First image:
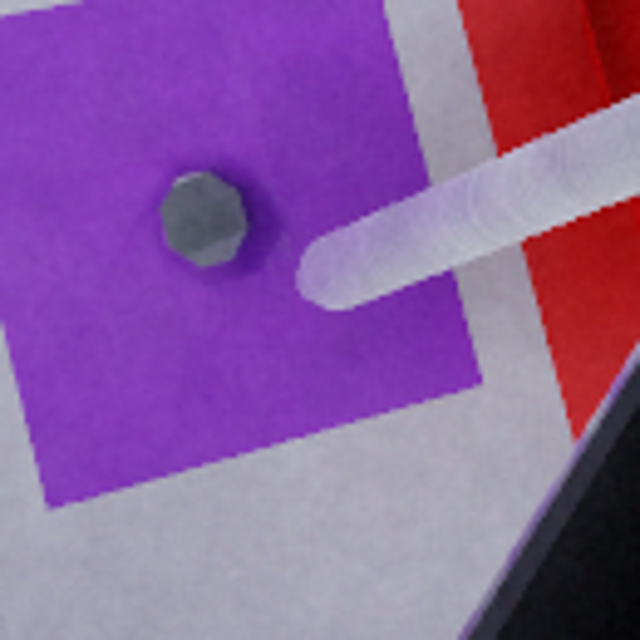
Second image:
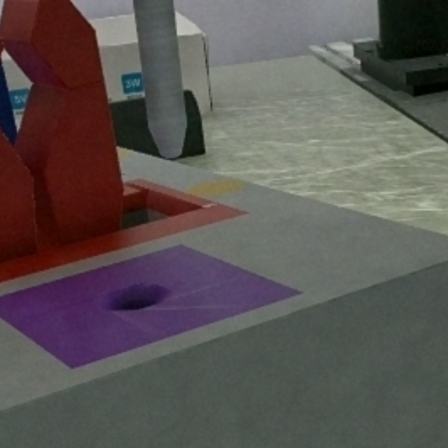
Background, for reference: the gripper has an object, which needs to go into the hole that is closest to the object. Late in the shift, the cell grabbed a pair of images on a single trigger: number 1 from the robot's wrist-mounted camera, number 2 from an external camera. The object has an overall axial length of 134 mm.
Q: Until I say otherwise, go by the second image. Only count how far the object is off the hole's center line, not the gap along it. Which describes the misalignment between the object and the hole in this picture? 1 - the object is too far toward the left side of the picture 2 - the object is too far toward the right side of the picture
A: 2

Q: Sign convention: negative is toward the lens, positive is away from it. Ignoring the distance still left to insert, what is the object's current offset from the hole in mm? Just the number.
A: 0.7

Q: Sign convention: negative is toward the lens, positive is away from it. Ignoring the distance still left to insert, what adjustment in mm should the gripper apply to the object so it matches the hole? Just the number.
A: -0.7

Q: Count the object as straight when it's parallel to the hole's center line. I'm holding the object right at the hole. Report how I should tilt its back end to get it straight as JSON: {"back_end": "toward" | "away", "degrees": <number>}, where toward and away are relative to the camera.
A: {"back_end": "away", "degrees": 3}
